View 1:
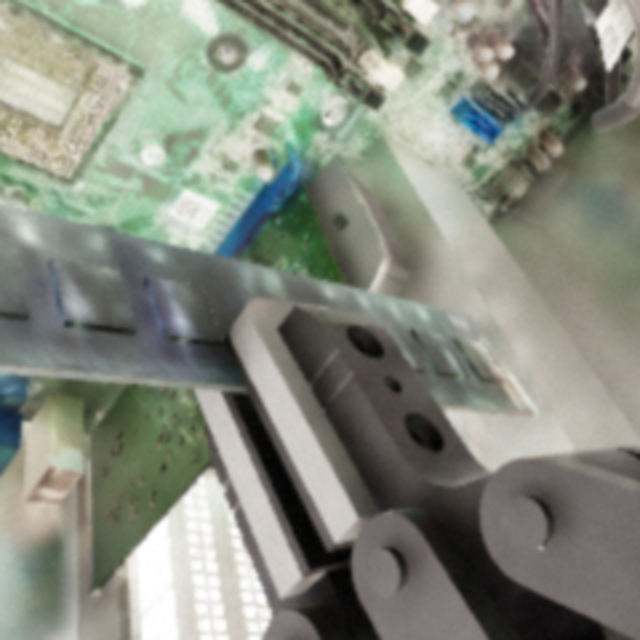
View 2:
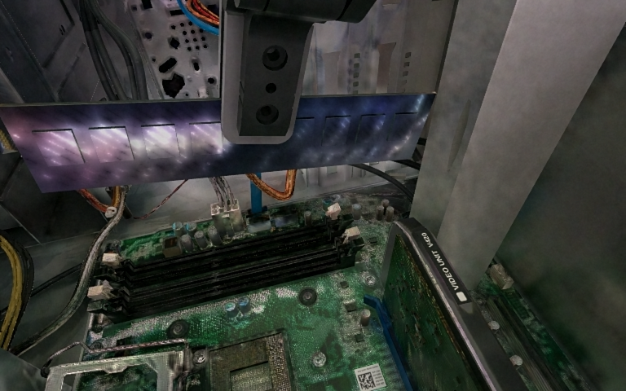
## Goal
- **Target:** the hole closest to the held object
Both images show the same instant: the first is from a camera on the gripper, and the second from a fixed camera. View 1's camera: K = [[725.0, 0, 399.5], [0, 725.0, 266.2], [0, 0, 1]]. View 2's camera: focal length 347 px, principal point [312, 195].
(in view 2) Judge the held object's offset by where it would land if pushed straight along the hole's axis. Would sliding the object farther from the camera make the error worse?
Yes
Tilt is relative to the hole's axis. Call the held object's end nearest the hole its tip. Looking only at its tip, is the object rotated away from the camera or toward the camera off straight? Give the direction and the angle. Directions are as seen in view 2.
Away from the camera, 9°
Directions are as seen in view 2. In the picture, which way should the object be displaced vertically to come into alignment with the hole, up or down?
Down
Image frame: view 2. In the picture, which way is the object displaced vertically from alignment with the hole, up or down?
Up
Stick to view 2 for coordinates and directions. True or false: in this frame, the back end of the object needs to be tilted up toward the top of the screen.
False
